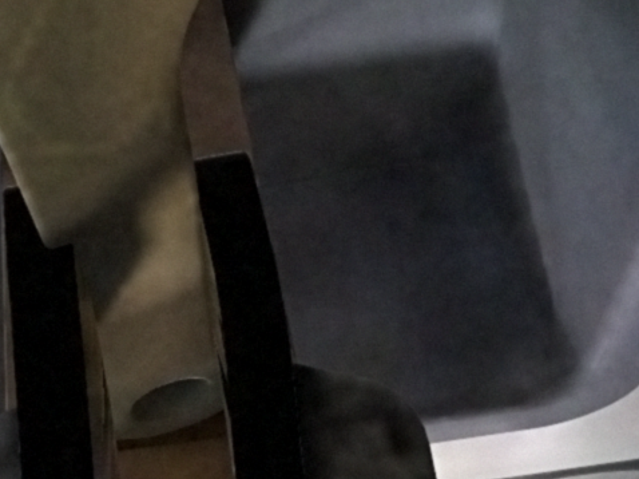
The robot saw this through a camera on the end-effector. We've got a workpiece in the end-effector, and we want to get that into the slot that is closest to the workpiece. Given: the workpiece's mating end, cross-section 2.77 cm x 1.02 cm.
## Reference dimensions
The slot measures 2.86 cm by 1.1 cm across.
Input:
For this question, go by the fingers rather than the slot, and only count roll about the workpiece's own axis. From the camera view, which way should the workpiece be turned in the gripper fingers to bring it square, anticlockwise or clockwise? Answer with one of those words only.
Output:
clockwise
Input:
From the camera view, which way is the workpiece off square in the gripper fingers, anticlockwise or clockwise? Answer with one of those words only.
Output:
anticlockwise
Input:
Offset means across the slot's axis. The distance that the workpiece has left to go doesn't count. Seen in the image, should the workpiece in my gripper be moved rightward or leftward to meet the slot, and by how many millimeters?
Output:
Leftward, 3.6 mm
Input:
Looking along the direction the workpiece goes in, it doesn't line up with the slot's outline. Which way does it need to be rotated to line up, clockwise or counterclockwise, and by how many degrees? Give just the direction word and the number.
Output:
clockwise 10
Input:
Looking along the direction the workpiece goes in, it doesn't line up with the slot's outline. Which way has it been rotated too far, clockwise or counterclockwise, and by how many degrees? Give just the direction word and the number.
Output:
counterclockwise 10
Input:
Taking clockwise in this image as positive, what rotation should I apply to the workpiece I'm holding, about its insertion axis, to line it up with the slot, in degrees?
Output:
+10°
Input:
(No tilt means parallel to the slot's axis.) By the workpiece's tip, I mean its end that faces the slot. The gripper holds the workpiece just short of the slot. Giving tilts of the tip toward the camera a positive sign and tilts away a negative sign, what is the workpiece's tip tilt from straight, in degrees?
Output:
-6°
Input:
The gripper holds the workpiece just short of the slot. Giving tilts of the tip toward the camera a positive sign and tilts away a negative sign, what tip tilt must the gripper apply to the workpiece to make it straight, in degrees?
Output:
+6°
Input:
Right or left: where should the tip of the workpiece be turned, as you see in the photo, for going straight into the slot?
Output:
left
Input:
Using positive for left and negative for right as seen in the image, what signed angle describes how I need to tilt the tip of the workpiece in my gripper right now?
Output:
3°
